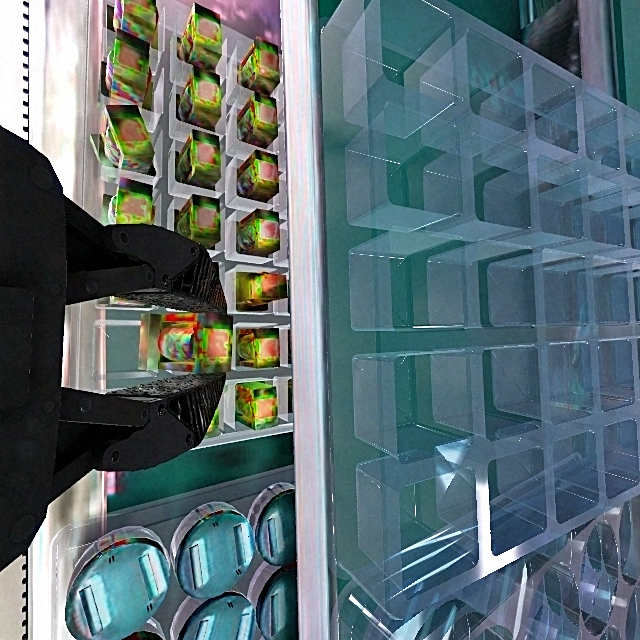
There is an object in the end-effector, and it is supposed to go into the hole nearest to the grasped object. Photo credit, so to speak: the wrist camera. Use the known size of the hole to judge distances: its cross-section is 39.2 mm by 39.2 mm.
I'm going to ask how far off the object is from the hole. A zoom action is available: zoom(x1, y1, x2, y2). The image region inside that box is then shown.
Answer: zoom(50, 210, 270, 430)
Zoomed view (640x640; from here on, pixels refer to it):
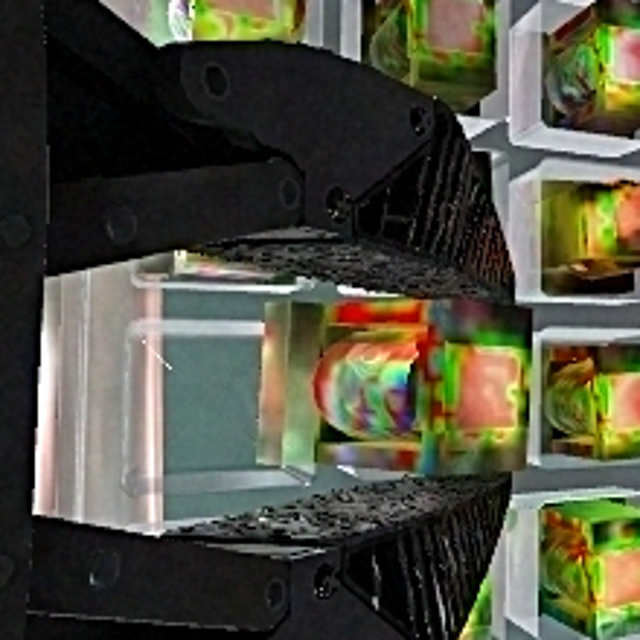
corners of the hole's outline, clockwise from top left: (125, 318), (319, 322), (316, 486), (120, 498)
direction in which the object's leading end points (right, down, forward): [-0.84, 0.02, 0.55]
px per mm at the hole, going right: 4.8

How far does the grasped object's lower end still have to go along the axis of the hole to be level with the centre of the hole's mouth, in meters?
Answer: Hard to tell when looking along the axis: about 0.0270 to 0.0550 m. A side view would help.

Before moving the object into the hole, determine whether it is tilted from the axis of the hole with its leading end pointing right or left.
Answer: left

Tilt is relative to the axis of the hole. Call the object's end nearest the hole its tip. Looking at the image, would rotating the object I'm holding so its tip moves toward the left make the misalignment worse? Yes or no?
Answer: Yes
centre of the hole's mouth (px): (225, 405)

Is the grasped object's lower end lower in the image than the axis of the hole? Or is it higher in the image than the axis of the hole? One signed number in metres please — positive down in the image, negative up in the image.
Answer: -0.0055

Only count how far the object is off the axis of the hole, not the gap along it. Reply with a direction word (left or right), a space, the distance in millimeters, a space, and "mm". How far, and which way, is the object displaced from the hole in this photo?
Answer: right 16.1 mm

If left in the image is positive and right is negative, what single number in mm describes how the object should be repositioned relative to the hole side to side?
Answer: +16.1 mm

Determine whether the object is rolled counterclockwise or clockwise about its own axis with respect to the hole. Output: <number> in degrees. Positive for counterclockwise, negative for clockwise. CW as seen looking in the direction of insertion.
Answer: -2

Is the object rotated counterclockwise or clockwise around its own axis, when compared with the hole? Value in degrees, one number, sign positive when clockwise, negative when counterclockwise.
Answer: +2
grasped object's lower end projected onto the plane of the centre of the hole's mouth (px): (300, 382)
